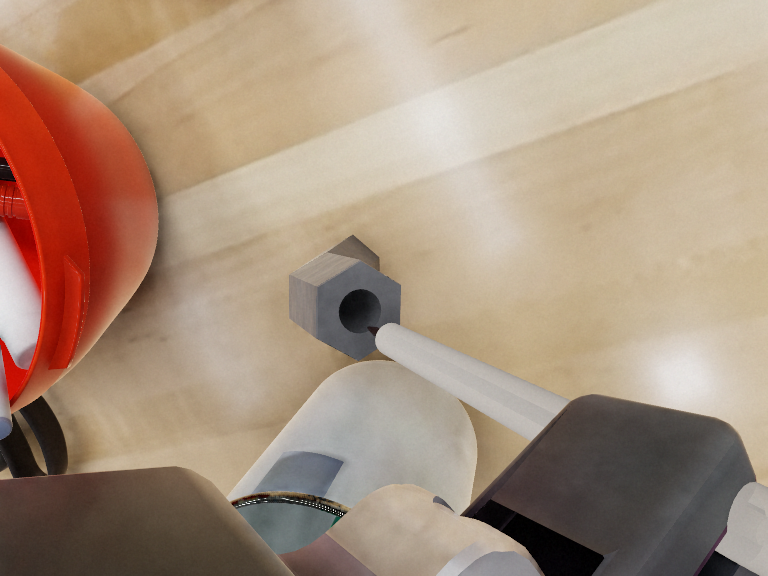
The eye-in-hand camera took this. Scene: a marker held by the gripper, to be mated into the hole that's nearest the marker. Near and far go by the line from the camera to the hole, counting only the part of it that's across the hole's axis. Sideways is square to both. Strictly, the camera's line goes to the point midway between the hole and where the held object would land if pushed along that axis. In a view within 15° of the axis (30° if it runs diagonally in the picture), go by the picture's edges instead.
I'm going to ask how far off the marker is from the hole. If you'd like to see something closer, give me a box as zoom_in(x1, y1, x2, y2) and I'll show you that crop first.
zoom_in(300, 290, 430, 420)
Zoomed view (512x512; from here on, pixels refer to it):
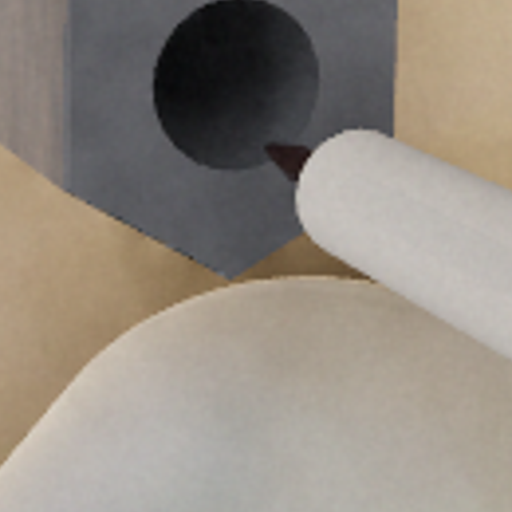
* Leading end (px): (270, 148)
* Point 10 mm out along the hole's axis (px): (286, 106)
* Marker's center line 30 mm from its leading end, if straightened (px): (448, 241)
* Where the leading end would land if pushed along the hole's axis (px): (243, 134)
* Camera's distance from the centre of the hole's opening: 16.8 cm
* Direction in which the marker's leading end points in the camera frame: [-0.37, -0.12, 0.92]
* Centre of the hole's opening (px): (237, 84)
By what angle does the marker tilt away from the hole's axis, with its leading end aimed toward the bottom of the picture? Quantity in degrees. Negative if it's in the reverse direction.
0
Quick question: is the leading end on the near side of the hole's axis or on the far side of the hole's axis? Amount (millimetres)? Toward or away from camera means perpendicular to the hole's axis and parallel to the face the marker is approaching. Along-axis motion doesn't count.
Far side, 2 mm
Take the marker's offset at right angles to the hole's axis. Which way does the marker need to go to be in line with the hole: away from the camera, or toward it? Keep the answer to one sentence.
It needs to go toward the camera.
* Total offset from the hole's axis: 4 mm
